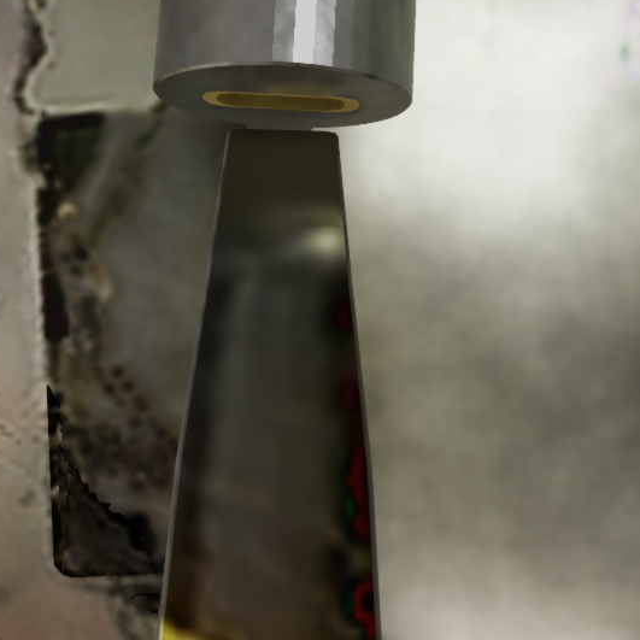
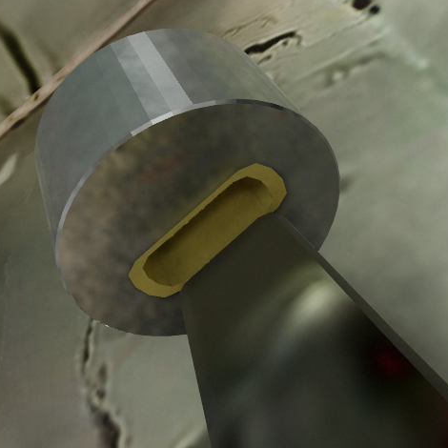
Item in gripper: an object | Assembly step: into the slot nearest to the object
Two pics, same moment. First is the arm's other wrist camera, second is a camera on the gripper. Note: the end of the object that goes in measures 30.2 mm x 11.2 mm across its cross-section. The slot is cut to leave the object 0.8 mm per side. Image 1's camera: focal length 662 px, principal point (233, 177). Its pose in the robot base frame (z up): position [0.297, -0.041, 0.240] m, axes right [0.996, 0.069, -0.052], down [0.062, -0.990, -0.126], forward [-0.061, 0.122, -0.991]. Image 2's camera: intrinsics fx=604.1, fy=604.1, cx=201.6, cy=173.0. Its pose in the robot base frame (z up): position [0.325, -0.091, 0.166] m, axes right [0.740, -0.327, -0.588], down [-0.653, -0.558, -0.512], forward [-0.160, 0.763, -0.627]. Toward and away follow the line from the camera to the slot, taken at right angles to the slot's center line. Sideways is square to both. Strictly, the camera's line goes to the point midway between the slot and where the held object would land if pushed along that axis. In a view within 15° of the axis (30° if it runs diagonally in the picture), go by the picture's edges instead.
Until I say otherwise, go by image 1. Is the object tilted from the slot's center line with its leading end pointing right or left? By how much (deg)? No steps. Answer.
Left, 2 degrees
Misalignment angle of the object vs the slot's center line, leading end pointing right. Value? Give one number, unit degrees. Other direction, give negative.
-2
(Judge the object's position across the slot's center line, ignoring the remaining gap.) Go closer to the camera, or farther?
Closer.
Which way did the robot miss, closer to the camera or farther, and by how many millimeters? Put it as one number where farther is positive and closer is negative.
+4.1 mm
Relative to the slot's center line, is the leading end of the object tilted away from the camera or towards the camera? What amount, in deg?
Away, 9 degrees
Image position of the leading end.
(282, 136)
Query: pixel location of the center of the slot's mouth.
(280, 102)
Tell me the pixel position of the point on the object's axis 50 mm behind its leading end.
(276, 341)
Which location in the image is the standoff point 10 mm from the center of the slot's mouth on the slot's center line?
(277, 141)
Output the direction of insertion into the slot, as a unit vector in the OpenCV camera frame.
[0.07, -0.99, 0.12]
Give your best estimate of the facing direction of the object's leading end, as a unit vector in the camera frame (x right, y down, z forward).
[0.05, -0.96, 0.27]
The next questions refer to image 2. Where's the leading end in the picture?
(236, 264)
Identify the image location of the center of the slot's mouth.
(208, 233)
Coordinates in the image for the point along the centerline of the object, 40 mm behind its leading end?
(318, 420)
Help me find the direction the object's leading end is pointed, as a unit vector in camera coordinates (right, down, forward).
[-0.26, -0.45, 0.85]
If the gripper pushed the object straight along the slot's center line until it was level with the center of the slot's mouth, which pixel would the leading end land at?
(222, 239)
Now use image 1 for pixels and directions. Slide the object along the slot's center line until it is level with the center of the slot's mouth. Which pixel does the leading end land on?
(284, 106)
